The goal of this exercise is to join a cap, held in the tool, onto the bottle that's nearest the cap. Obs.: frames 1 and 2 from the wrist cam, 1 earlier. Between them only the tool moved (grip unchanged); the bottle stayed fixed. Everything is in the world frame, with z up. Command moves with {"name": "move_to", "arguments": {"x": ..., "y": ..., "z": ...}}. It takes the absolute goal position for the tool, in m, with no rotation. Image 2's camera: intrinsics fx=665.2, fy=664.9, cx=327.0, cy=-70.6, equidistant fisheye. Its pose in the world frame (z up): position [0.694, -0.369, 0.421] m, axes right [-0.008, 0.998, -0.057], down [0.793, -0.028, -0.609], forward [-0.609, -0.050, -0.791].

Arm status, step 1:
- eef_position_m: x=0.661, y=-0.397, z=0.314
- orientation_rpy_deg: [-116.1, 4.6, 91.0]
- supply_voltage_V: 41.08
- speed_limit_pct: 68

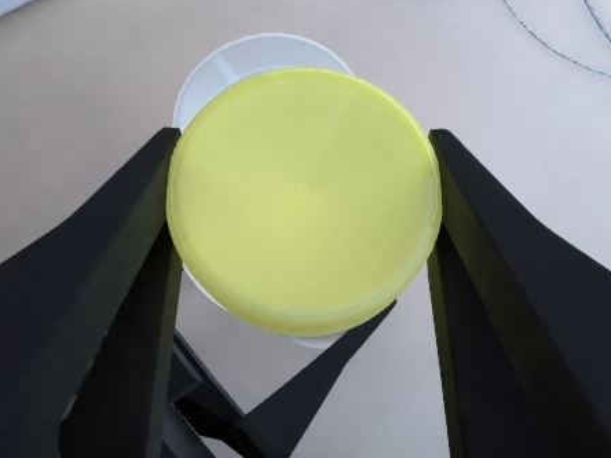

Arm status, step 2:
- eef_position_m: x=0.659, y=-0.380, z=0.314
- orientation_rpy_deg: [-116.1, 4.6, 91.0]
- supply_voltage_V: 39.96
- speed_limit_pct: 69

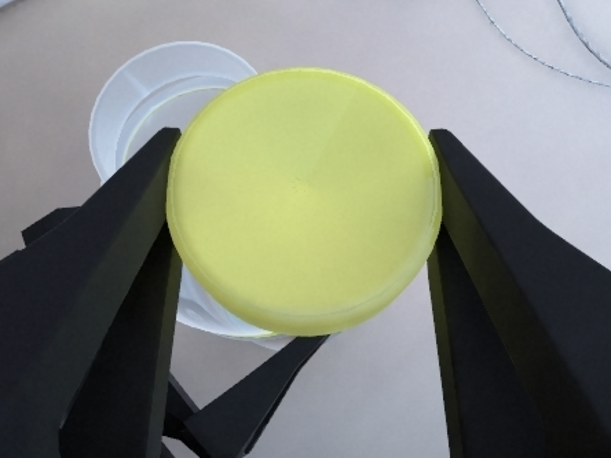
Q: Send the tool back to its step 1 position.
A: {"name": "move_to", "arguments": {"x": 0.661, "y": -0.397, "z": 0.314}}
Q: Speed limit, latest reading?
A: 69%
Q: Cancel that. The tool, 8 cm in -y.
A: {"name": "move_to", "arguments": {"x": 0.659, "y": -0.460, "z": 0.314}}
